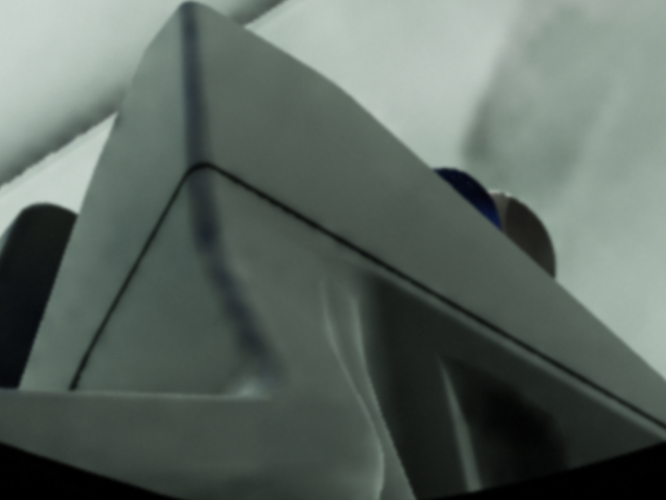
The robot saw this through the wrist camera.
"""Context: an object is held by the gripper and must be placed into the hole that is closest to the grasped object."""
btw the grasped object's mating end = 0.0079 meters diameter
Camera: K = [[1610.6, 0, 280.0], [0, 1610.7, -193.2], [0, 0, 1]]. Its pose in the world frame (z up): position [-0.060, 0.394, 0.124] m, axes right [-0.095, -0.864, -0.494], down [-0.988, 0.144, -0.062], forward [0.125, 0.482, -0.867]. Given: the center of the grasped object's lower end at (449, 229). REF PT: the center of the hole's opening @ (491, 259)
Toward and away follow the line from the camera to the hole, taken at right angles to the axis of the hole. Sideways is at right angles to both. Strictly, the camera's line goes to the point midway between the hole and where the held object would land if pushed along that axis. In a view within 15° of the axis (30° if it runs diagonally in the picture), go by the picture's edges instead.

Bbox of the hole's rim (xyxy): [430, 192, 554, 327]
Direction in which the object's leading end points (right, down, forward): [0.58, 0.16, 0.80]
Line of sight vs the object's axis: 30°
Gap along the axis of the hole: 5.1 mm
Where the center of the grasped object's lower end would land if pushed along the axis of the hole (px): (479, 216)
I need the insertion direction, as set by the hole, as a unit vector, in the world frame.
[0.00, 0.00, -1.00]
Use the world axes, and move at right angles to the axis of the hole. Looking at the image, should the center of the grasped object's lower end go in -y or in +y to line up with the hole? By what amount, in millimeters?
-y, 0.5 mm
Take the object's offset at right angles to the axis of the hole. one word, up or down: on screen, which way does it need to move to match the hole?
down
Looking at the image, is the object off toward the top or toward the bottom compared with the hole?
It's off toward the top of the image.
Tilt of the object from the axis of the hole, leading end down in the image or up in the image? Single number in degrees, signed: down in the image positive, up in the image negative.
8
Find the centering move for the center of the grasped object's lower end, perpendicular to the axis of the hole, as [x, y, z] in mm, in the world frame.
[-2.9, -0.5, 0.0]
